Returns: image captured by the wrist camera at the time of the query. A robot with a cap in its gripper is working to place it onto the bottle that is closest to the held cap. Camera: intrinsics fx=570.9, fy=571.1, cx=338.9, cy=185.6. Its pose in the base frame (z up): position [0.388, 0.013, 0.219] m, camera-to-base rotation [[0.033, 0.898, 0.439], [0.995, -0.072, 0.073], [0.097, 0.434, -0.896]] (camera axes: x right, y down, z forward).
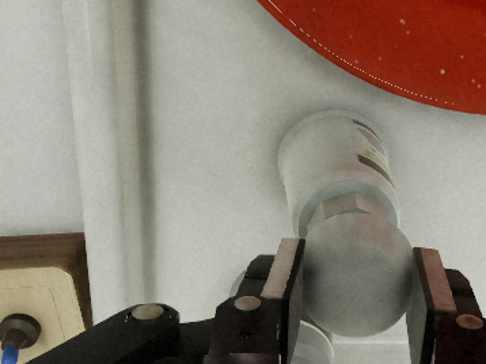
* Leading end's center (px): (356, 264)
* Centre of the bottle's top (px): (352, 246)
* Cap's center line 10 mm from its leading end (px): (355, 285)
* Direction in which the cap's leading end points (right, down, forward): [0.05, -0.41, 0.91]
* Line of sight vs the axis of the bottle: 33 degrees
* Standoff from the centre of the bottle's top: 15 mm
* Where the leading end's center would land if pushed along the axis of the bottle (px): (349, 236)
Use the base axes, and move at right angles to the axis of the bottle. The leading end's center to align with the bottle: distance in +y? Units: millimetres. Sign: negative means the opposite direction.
1
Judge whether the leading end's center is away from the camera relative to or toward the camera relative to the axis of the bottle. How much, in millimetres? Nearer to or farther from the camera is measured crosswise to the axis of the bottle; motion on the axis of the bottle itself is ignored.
4 mm toward
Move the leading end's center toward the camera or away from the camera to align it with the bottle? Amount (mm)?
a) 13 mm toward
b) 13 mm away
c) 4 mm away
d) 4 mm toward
c
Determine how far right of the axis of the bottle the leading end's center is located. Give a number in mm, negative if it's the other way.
0
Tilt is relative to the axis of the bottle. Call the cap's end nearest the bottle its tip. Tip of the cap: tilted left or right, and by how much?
Right by 8°
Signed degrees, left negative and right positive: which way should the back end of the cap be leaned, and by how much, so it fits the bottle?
+8°
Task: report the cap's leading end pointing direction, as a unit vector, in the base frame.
[0.04, 0.15, -0.99]
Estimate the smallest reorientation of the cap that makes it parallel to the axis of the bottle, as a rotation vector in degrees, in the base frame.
[-8, 2, 0]
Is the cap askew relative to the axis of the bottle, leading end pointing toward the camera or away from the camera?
Away
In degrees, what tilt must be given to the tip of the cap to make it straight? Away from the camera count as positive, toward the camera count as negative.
-3°
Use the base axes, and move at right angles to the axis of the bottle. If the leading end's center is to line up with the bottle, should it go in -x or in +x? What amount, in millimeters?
4 mm +x
